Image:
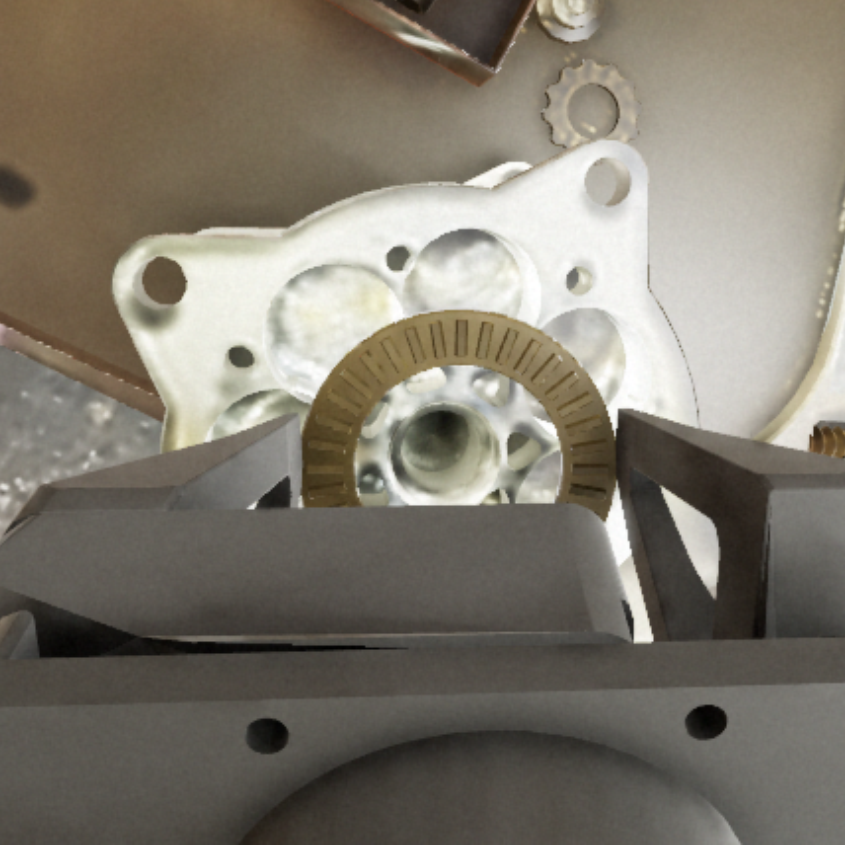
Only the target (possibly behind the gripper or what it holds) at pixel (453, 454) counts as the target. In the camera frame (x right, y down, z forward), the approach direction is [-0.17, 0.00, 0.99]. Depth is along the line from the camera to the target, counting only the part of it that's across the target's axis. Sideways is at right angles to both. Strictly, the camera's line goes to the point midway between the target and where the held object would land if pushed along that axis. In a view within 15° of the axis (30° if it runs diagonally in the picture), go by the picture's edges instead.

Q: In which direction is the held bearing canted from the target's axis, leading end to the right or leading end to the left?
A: Right

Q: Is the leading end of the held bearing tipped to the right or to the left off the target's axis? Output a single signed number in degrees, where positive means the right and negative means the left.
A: 8.7

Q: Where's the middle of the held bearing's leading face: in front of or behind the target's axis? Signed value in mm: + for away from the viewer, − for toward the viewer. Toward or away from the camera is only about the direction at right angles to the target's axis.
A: -0.6

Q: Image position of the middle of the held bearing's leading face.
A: (458, 464)

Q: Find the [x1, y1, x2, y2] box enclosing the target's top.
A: [96, 124, 767, 810]

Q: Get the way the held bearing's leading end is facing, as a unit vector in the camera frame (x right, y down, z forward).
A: [-0.04, -0.08, 1.00]

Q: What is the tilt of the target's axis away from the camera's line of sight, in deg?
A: 16.7°

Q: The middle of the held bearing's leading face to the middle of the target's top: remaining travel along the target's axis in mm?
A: 9.6 mm

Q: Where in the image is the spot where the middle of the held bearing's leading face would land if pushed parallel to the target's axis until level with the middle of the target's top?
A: (451, 452)

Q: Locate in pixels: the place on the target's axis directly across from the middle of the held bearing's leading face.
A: (460, 466)

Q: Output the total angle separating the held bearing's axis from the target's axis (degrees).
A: 8.8°
